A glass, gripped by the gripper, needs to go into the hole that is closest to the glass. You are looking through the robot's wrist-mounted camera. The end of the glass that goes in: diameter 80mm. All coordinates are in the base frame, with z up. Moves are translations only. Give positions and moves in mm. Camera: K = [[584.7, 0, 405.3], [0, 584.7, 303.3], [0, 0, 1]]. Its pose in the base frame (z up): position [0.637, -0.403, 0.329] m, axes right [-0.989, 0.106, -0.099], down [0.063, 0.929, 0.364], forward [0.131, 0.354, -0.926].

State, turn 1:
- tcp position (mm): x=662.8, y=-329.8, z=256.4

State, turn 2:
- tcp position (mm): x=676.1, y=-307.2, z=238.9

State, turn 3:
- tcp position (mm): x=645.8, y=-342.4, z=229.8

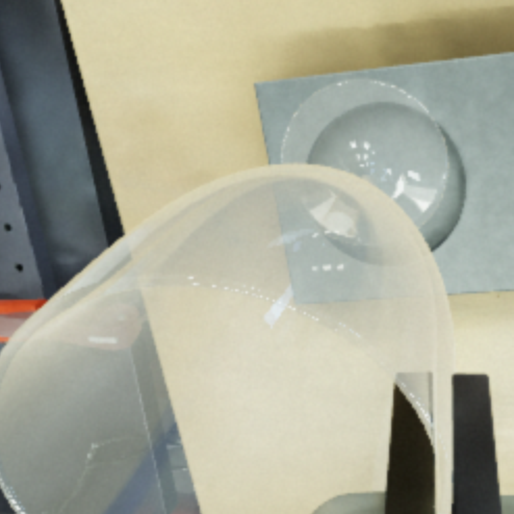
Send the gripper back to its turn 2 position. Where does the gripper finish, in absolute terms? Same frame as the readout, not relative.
x=676.1, y=-307.2, z=238.9

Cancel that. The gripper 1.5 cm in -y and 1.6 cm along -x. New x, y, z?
x=629.8, y=-357.4, z=229.8
